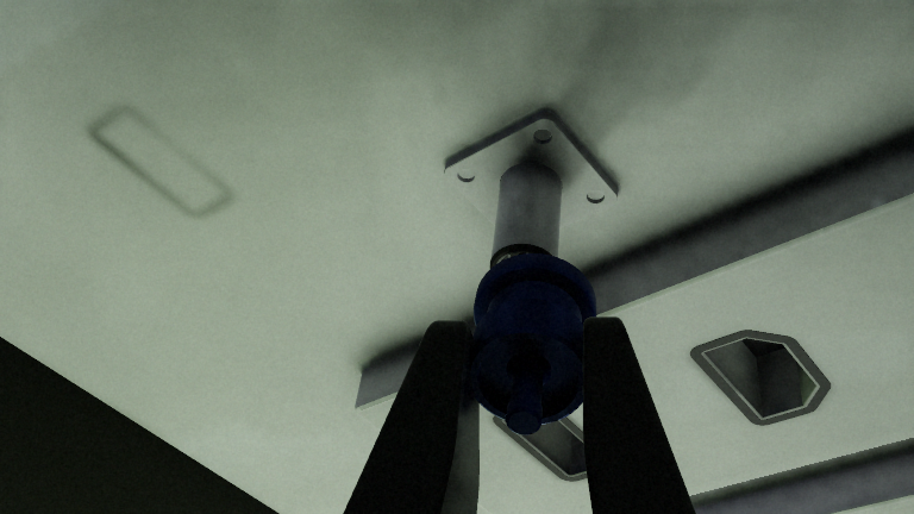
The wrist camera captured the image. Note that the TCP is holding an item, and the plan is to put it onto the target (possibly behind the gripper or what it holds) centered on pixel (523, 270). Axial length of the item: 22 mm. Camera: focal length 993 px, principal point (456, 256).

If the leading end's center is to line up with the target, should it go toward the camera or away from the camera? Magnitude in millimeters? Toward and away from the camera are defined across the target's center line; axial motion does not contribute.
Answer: Away, 0.2 mm

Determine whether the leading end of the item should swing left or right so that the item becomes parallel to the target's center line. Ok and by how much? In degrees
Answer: Left, 1.0°

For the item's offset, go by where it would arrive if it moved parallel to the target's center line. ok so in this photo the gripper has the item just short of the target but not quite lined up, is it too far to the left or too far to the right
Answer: too far to the right

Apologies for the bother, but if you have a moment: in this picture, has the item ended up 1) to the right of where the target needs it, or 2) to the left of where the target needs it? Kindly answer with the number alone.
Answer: 1

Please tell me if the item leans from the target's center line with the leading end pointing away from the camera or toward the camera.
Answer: Away
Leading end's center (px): (535, 302)
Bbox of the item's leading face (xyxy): [475, 251, 596, 351]
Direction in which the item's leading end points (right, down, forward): [0.12, -0.52, 0.85]
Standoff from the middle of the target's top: 5.2 mm
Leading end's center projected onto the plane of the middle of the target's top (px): (538, 270)
